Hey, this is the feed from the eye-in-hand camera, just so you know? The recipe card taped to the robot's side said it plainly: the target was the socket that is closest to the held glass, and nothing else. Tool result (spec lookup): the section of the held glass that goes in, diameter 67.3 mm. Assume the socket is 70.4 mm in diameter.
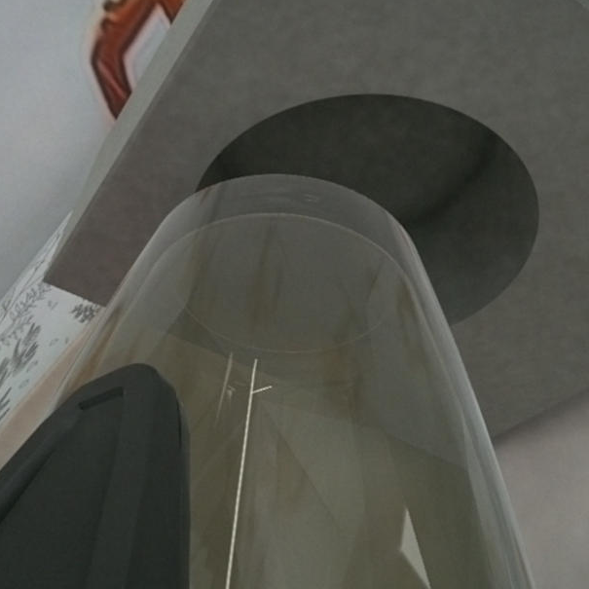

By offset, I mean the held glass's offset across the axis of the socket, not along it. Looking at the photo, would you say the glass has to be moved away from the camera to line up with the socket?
No

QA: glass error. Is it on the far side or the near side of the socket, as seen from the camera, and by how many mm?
Far side, 2.9 mm

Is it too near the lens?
No

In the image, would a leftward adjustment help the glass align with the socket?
No

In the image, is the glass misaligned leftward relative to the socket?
Yes

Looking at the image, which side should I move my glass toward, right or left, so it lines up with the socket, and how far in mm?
Right, 15.5 mm
